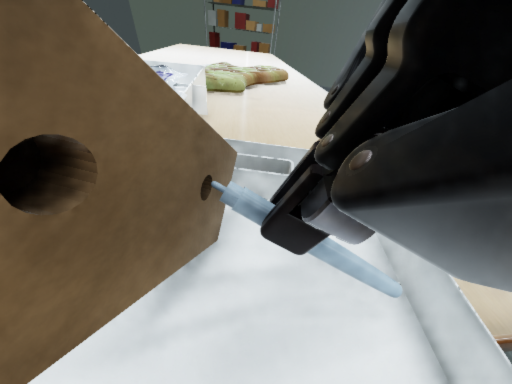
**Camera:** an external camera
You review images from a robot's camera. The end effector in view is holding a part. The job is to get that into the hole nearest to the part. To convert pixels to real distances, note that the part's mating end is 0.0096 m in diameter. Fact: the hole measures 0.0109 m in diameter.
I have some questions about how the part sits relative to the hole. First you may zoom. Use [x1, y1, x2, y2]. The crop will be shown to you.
[190, 140, 300, 250]
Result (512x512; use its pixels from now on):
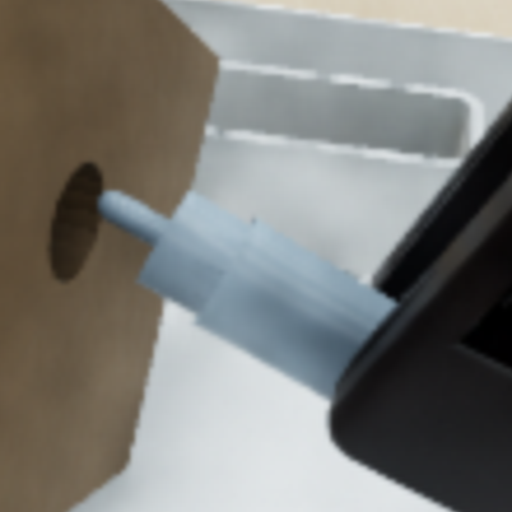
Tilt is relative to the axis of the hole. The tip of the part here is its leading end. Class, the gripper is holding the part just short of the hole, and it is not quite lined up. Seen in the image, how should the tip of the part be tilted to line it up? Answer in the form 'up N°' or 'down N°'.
down 17°
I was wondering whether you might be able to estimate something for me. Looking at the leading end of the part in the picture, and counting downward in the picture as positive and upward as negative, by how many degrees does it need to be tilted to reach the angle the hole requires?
+17°
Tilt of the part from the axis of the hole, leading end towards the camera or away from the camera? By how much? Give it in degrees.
towards, 14°
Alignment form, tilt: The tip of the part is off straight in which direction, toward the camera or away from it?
The tip is off straight by 14° toward the camera.
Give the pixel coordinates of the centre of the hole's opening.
[78, 222]
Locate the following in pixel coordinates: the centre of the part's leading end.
[99, 197]
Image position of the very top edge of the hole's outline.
[92, 162]
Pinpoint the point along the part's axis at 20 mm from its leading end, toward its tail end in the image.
[290, 309]
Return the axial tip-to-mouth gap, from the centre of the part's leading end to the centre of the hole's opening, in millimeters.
1.1 mm
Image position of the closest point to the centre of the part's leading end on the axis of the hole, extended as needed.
[90, 225]
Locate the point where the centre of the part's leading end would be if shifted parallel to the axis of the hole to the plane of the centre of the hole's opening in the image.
[87, 194]
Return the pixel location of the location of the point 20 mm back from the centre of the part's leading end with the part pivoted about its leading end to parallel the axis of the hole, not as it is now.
[315, 248]
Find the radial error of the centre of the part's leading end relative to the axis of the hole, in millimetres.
2.7 mm
